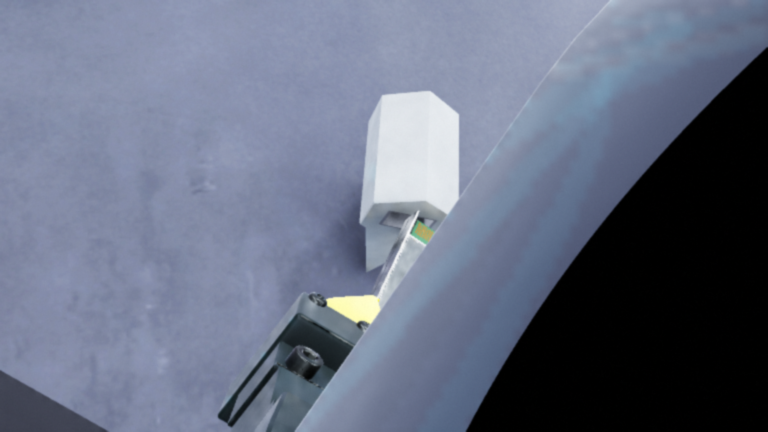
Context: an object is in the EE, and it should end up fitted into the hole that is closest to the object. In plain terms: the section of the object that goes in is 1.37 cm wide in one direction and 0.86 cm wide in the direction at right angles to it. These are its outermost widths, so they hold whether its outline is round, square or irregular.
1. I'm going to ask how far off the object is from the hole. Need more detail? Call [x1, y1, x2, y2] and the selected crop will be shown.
[340, 160, 530, 350]
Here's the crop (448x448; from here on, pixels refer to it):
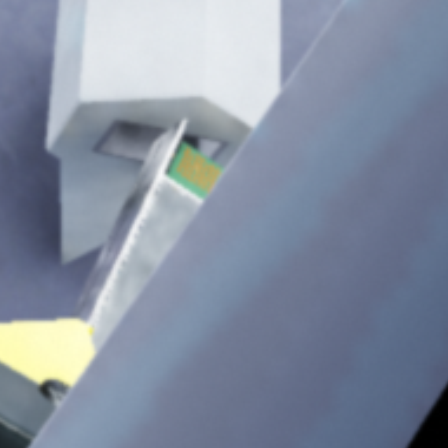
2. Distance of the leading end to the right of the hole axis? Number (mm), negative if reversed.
7
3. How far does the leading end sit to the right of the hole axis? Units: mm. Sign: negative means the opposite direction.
7
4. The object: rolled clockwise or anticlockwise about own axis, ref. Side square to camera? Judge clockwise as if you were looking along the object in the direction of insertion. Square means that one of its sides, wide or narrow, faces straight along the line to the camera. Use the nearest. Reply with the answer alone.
Clockwise
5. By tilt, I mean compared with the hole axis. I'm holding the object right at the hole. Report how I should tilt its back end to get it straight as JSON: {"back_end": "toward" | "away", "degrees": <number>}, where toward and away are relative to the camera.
{"back_end": "away", "degrees": 10}
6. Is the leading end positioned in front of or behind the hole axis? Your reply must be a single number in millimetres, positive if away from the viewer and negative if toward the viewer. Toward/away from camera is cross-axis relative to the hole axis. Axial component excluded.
-6
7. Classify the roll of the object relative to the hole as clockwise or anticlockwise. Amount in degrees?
Clockwise, 7 deg
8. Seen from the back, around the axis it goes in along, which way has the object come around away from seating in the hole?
Clockwise
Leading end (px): [211, 152]
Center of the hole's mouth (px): [160, 147]
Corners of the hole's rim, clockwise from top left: [120, 122], [223, 143], [197, 170], [98, 151]
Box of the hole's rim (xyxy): [98, 122, 223, 170]
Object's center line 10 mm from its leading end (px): [185, 211]
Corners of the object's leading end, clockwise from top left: [155, 137], [185, 112], [269, 169], [237, 191]
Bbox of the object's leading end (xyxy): [155, 112, 269, 191]
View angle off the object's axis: 56 deg
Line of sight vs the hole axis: 64 deg
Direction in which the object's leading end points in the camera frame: [0.38, -0.75, 0.55]
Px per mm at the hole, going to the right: 7.2
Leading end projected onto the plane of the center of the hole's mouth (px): [212, 130]
